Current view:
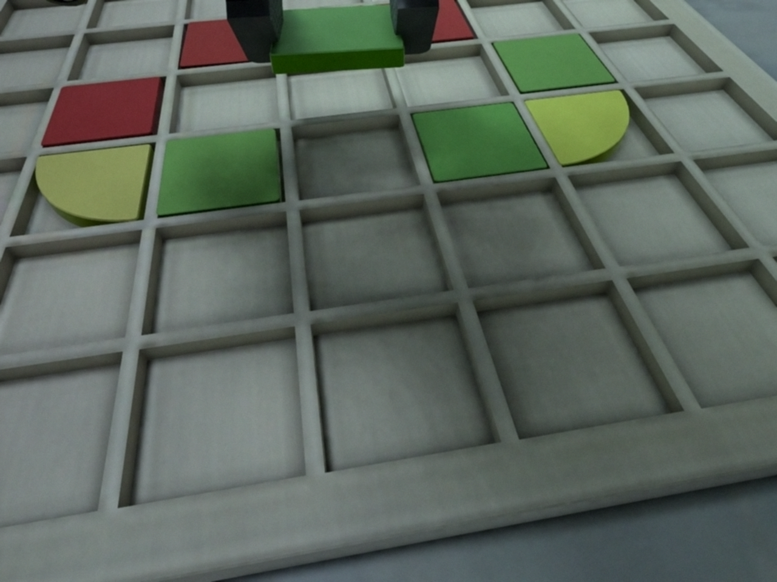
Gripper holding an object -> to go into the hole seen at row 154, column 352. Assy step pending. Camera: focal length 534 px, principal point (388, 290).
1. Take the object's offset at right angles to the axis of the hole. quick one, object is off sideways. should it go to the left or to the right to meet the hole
to the right

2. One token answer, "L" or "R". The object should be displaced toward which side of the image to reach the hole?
R

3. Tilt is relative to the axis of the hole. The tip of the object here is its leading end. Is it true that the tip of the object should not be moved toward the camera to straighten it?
Yes

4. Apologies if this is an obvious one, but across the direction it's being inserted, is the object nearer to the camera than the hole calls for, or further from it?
further

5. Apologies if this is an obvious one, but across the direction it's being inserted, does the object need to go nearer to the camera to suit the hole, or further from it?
nearer

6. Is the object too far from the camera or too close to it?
Too far from the camera, by 10.4 mm.

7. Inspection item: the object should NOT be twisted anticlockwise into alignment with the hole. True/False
False

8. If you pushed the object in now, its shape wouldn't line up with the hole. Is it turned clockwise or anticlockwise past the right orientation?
It's turned clockwise past it.
